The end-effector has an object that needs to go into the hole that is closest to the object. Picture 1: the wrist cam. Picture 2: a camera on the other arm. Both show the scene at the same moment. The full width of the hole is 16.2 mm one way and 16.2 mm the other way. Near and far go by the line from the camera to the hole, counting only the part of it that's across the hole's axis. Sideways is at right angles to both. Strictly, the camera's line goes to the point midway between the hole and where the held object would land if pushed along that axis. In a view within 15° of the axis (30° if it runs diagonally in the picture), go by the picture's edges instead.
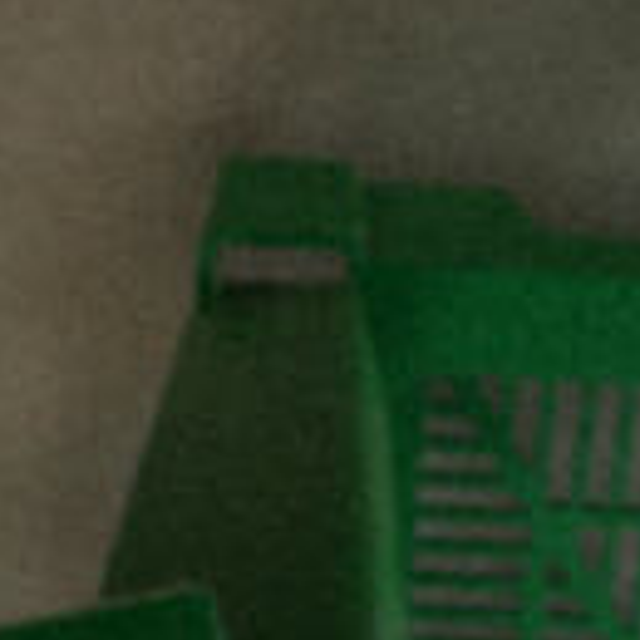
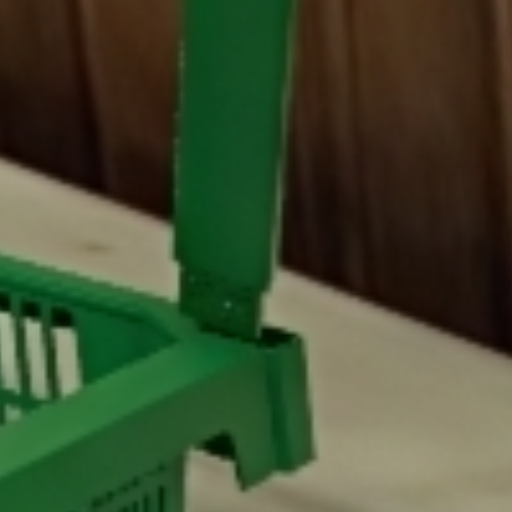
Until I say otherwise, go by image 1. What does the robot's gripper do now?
Swing the object's back end 10.8° to the far side, pivoting on its leading end. Twist it 15.5° clockwise, as seen from its back end. Move the object 2.2 mm left and 4.4 mm to the near side. Then slide it straight in.
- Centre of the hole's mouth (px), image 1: [277, 311]
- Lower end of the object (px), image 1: [292, 355]
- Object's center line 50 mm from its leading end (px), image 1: [279, 505]
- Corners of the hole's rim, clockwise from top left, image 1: [210, 243], [351, 251], [343, 379], [205, 370]
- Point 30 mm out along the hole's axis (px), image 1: [265, 438]
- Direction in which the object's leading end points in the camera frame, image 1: [0.02, -0.13, 0.99]
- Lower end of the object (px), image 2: [221, 317]
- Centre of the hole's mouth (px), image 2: [246, 331]
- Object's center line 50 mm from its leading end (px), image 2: [236, 74]
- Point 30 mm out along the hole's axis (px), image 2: [228, 179]
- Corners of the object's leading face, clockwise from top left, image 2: [185, 292], [264, 321], [256, 342], [176, 313]
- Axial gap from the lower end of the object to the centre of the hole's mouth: 2.0 mm
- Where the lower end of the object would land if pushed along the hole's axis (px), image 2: [222, 327]
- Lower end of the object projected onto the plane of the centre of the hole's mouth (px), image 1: [293, 347]
